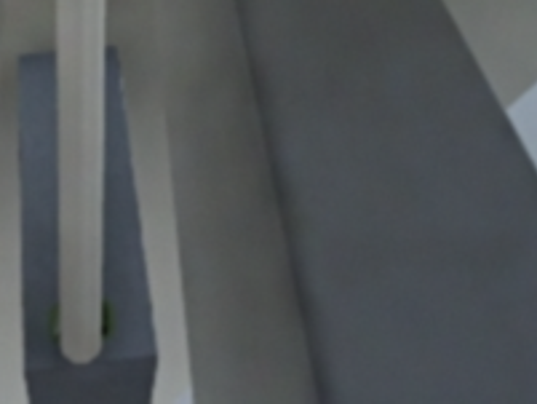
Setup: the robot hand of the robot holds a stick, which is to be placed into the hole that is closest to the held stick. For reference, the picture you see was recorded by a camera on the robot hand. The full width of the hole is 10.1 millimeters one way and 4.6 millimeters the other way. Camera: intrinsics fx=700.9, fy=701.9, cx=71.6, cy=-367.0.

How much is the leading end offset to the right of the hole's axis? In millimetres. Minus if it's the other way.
-0.3
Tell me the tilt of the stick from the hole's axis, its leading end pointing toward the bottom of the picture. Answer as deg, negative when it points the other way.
17
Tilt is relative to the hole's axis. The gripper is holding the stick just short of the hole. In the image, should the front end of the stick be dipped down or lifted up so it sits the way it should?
up
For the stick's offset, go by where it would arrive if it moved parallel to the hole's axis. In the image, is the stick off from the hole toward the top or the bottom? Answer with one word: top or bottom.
bottom
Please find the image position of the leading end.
(80,357)
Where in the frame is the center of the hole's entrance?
(82,320)
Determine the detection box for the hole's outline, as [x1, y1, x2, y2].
[54, 302, 109, 340]
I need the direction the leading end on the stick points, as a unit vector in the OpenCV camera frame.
[0.00, 0.97, 0.26]
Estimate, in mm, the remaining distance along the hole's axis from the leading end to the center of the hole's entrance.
Hard to tell from nearly end-on: roughly 0 to 10 mm. A side view would help.
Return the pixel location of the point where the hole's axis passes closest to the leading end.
(81,313)
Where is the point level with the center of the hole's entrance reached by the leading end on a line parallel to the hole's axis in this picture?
(80,365)
